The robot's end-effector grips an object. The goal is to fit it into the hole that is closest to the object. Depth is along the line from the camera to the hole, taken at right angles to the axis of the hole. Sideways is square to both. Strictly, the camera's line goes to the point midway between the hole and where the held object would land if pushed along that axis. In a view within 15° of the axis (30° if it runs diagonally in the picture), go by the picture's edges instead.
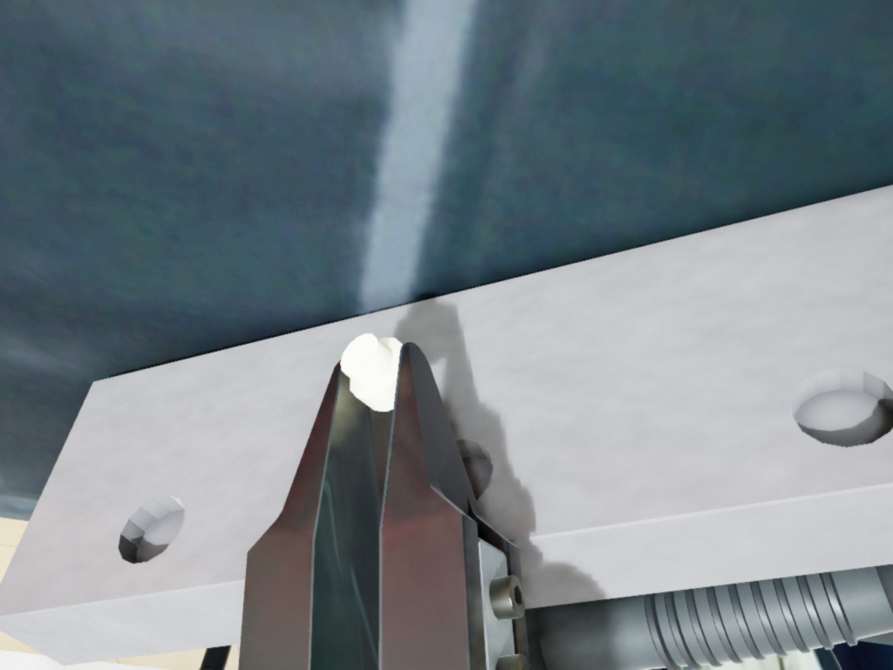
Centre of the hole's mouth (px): (452, 475)
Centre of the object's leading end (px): (395, 383)
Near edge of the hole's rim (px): (471, 504)
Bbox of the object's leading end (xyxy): [369, 353, 423, 414]
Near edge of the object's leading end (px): (408, 403)
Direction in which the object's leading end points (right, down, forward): [0.57, 0.52, 0.64]
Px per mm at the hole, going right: 5.3
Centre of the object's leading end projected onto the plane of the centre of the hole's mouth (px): (442, 456)
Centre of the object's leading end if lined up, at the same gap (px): (405, 401)
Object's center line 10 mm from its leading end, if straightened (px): (371, 345)

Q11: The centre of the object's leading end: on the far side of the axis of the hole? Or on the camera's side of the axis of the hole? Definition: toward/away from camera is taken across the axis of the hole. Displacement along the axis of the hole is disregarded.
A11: Far side

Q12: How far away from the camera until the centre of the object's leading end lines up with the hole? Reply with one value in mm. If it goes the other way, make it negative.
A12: -5.0

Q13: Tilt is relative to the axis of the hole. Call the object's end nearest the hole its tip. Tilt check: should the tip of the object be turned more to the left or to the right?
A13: left

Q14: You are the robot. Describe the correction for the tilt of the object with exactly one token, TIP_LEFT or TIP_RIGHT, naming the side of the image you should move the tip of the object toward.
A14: TIP_LEFT
